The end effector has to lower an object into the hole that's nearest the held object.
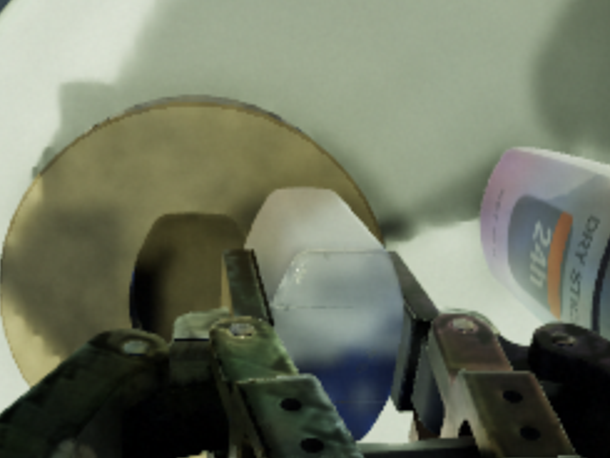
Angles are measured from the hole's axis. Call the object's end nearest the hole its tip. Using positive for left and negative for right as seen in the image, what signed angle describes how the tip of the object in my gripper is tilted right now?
2°

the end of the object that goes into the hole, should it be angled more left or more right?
right

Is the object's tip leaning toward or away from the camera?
It's leaning toward the camera.

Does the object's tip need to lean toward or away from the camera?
It needs to lean away from the camera.

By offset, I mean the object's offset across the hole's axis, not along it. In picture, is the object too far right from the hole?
Yes

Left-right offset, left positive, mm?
-27.5 mm

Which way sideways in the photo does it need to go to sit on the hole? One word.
left

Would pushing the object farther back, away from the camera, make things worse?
No

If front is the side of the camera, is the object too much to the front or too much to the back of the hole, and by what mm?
Too much to the front, 4.9 mm.

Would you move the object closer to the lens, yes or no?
No
